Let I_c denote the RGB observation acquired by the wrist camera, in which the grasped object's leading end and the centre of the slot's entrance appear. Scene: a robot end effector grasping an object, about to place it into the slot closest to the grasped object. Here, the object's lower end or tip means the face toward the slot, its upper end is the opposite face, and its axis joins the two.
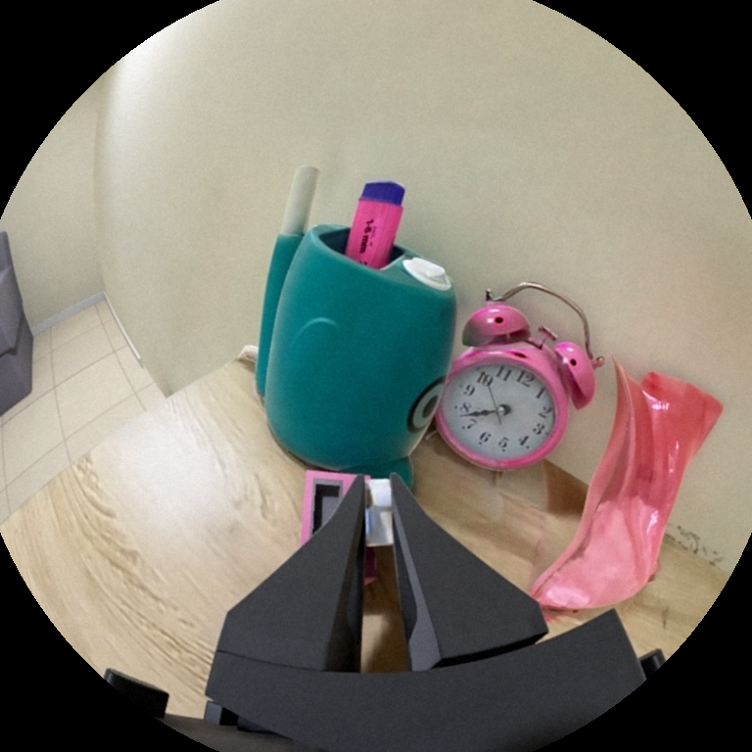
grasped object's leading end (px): [376, 514]
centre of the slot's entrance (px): [327, 512]
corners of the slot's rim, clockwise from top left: [315, 483], [340, 485], [340, 542], [312, 540]
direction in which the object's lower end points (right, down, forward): [-0.14, 0.63, 0.76]
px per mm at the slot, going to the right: 2.4
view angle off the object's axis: 14°
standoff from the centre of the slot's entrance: 8.9 mm
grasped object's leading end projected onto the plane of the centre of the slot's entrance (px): [372, 521]
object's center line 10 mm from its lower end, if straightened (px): [382, 505]
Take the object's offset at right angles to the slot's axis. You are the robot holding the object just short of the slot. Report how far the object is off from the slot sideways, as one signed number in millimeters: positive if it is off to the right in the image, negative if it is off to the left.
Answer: +19.2 mm
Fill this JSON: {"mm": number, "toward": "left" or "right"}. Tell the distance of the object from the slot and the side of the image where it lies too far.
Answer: {"mm": 19.2, "toward": "right"}
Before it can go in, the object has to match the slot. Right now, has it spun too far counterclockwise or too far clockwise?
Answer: counterclockwise
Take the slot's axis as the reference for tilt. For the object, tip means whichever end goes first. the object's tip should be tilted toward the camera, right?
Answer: yes
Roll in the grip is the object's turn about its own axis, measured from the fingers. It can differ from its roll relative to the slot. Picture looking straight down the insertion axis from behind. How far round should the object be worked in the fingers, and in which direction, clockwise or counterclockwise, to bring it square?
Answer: 2° clockwise
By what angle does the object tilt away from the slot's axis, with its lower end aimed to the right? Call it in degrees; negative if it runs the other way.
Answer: 1
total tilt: 12°
